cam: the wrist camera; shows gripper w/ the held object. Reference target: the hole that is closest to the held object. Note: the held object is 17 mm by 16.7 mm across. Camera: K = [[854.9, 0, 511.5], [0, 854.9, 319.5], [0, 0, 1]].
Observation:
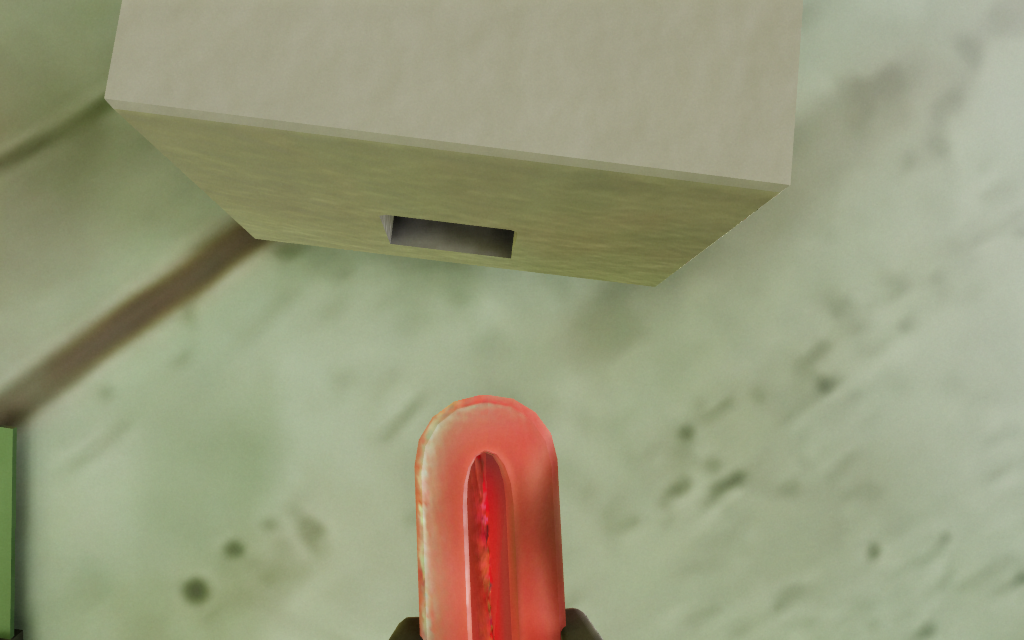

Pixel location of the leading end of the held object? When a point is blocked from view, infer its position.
(482, 397)
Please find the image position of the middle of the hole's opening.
(449, 237)
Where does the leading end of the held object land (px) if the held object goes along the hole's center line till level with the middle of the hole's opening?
(501, 234)
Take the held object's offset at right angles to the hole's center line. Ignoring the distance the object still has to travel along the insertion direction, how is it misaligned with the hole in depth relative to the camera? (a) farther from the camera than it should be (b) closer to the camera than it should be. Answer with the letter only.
b
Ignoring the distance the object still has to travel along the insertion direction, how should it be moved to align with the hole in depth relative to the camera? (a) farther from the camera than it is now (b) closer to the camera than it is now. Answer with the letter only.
a
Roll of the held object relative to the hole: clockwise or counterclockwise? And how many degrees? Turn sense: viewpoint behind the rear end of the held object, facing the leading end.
0°
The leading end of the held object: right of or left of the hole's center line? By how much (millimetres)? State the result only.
Right, 7 mm
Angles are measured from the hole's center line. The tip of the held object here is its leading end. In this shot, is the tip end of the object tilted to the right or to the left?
It's tilted to the left.
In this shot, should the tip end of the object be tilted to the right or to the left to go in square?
It should be tilted to the right.
